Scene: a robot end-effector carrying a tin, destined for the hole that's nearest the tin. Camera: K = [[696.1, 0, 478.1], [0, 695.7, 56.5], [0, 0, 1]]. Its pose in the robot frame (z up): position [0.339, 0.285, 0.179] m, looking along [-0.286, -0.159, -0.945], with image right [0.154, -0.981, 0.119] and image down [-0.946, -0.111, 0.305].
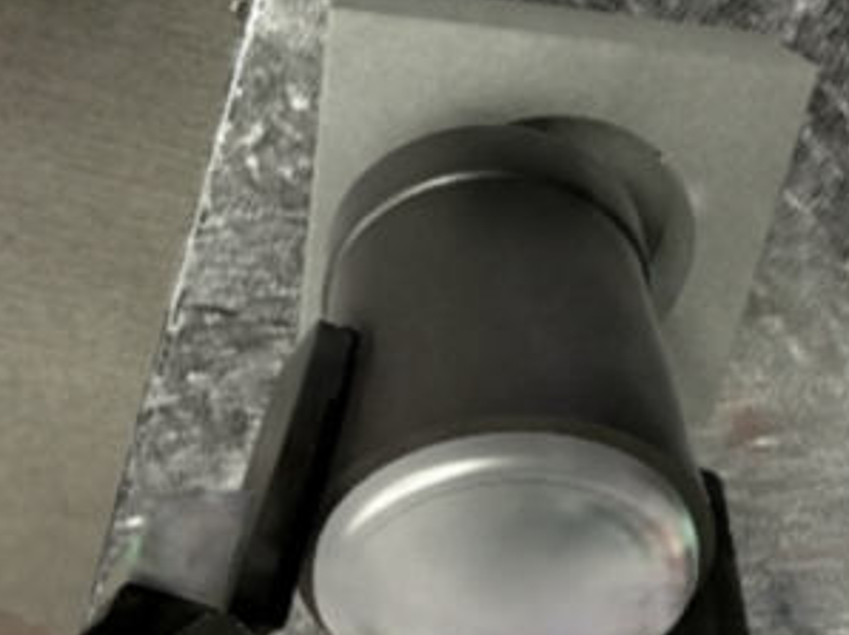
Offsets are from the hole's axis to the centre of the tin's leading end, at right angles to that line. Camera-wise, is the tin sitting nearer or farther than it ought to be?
nearer

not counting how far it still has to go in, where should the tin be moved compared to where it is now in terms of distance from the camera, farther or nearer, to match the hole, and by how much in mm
farther, 11.2 mm

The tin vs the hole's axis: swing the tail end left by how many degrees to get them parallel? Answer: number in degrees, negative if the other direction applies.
-5.4

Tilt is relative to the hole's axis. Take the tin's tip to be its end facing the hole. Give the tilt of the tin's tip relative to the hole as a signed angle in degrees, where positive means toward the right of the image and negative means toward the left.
+5.4°

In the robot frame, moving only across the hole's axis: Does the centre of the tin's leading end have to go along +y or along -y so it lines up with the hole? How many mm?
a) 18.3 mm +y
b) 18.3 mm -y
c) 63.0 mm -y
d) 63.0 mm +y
b

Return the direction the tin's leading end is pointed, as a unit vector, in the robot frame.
[0.10, -0.06, -0.99]

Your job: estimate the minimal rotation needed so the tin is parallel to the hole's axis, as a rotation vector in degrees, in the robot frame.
[3, 6, 0]

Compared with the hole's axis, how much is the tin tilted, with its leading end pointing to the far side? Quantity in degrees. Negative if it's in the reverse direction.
-3.7

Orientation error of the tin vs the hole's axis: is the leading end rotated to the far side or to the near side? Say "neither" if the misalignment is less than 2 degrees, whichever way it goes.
Near side

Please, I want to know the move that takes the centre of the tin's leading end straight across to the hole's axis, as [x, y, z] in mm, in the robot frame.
[-4.1, -18.3, 0.0]
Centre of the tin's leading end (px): x=485, y=262
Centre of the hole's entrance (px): x=547, y=258
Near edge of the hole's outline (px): x=509, y=122
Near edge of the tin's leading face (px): x=441, y=128
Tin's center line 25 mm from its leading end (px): x=491, y=343
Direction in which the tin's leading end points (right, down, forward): [-0.04, -0.39, 0.92]
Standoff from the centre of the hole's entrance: 10.0 mm
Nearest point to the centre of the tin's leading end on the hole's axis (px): x=556, y=281
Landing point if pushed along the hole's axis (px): x=479, y=239
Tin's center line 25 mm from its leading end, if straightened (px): x=500, y=334
